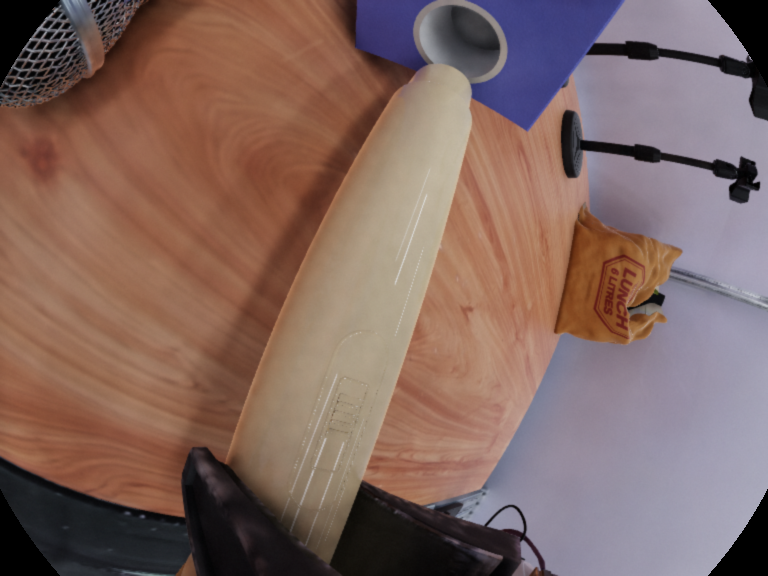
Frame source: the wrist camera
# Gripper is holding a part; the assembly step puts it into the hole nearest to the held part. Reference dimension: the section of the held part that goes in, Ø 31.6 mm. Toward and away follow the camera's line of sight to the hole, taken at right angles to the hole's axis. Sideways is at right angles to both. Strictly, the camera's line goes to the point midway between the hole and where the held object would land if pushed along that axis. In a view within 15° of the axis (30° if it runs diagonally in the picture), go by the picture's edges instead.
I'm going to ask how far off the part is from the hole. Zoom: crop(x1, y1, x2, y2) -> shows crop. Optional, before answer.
crop(140, 0, 540, 400)
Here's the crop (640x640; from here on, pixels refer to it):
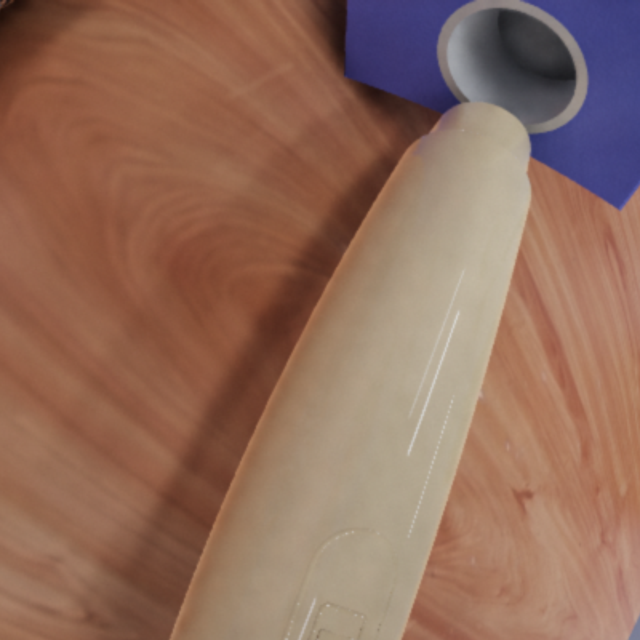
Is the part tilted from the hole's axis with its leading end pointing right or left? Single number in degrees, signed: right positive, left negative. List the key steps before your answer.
Leading end at (483, 140)
50 mm back along its center line: (428, 270)
If it were straight, that would be at (383, 259)
The difference has a component of 40.2 px right
At about 4.91 px/mm, that's 40.2 / 4.91 = 8.2 mm
Its back end leans asin(8.2 / 50) = 9° that way, so its leading end points left
=> -9
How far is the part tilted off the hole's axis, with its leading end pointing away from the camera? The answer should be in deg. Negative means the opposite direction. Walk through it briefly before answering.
If it were straight, the part would be seen about 40° from end-on
It's seen about 34° from end-on
Its back end leans 40 - 34 = 6° closer to the camera, so its leading end points farther from the camera
=> 6
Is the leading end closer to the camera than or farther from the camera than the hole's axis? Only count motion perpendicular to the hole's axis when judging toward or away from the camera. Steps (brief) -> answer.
Leading end at (483, 140), hole at (509, 68)
Gap along the axis ≈ 3.5 mm
Pushed straight in, it lands at (488, 134)
Its miss has a component of 63.6 px farther from the camera
Scale that way ≈ 3.06 px/mm
Offset = 63.6 / 3.06 = 20.8 mm
=> farther
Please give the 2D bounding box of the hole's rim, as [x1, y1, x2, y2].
[447, 8, 576, 124]
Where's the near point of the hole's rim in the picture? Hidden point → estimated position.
(550, 27)
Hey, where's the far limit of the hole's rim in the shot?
(474, 105)
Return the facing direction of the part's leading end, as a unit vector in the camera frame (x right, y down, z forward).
[0.33, -0.90, 0.27]
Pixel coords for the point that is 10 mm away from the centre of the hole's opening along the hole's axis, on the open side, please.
(493, 83)
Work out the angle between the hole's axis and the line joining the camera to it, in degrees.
31 deg
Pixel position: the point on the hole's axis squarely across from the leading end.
(503, 73)
